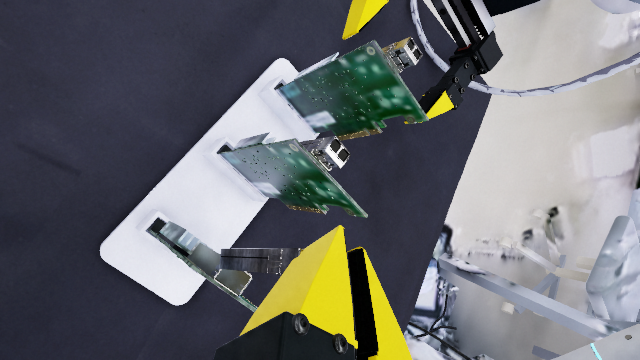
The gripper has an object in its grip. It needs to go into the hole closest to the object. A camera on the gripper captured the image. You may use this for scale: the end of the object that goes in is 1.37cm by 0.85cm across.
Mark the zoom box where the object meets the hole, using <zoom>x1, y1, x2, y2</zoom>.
<zoom>190, 180, 330, 320</zoom>
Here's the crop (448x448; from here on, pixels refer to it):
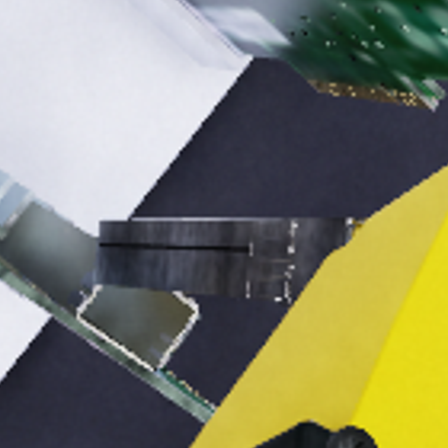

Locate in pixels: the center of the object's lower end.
(139,254)

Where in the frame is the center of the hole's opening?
(139,313)

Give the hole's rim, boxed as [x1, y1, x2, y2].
[77, 256, 197, 370]

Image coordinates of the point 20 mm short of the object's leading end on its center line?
(213,257)

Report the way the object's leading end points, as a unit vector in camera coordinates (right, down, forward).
[-0.64, 0.15, 0.75]

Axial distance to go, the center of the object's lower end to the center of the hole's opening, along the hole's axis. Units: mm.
1 mm

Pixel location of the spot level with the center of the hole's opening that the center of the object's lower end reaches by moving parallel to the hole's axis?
(136,252)

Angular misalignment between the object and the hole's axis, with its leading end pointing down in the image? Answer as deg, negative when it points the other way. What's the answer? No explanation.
9

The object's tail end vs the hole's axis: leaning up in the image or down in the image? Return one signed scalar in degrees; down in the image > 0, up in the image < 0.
-9

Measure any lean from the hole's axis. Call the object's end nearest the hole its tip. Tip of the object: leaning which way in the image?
Left

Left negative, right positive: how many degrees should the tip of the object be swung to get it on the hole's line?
7°

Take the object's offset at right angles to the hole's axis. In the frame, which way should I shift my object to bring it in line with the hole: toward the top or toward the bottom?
bottom

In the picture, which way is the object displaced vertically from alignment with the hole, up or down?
Up

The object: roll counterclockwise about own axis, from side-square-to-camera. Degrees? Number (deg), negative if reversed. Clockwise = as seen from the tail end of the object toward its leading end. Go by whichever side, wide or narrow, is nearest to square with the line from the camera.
-1

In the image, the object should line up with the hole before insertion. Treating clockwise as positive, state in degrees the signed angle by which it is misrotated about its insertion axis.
-30°

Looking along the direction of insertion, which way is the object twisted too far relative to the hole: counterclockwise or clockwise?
counterclockwise

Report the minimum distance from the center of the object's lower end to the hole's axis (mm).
9
